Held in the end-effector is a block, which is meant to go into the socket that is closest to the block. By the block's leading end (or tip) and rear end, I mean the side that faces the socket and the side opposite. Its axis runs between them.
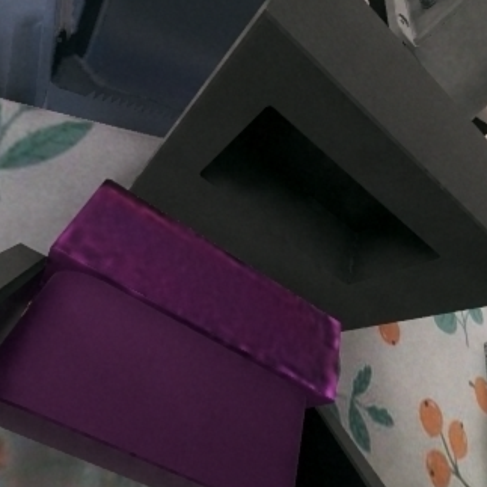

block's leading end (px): (203, 284)
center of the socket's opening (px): (316, 214)
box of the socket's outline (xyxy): [198, 103, 442, 285]
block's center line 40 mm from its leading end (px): (133, 461)
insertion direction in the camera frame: [0.31, -0.76, 0.56]
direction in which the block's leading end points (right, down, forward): [0.25, -0.71, 0.66]
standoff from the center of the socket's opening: 34.0 mm
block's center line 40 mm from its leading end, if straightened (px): (126, 460)
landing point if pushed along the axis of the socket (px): (245, 190)

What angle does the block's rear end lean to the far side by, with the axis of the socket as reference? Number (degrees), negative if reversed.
-7

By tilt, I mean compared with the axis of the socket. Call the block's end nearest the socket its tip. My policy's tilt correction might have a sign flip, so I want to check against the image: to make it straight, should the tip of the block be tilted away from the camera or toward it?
The tip should be tilted toward the camera.

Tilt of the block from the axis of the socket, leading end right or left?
left

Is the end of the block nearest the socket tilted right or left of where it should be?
left

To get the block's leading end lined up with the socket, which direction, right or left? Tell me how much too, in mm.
right, 22.8 mm

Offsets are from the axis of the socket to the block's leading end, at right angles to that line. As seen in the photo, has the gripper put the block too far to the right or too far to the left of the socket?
It has put it too far to the left.

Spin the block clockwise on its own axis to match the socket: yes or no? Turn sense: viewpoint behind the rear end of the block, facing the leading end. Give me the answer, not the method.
yes

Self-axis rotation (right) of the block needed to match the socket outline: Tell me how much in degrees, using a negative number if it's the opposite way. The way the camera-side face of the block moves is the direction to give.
4

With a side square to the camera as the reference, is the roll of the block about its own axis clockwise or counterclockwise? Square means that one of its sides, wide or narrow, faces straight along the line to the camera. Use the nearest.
clockwise
